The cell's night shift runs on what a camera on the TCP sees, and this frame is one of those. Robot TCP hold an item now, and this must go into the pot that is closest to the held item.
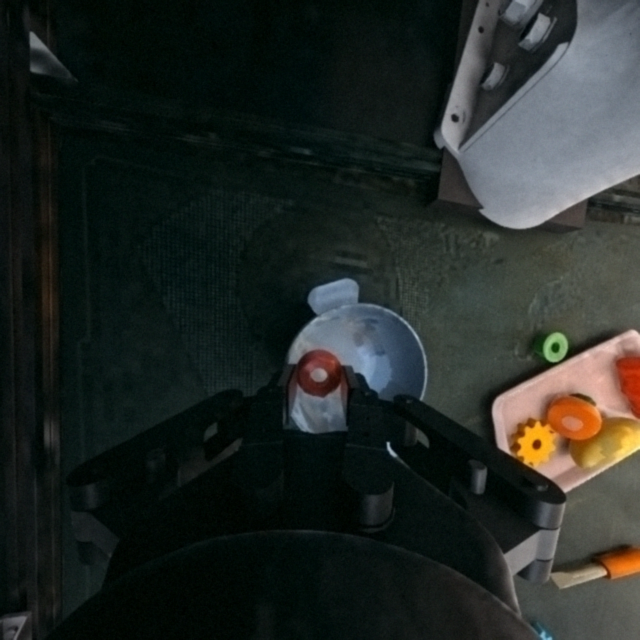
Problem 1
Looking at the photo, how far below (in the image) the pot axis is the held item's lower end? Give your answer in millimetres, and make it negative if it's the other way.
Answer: -8.7
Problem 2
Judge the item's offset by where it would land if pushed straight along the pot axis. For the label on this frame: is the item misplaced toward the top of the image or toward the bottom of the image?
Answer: Top
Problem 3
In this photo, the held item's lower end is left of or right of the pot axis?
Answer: Left
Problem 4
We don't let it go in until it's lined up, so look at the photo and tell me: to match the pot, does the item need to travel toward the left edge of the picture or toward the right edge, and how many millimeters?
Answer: Toward the right edge, 32.5 mm
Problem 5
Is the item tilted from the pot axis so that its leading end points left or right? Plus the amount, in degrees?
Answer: 10° right
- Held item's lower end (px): [319, 372]
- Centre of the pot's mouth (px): [359, 378]
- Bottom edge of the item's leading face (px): [319, 396]
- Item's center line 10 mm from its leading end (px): [318, 376]
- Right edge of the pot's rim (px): [425, 374]
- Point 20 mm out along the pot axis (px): [368, 388]
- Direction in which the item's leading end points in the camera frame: [0.01, -0.03, 1.00]
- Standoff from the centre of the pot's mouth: 8.7 mm
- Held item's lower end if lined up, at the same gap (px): [363, 382]
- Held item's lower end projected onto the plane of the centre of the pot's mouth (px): [317, 369]
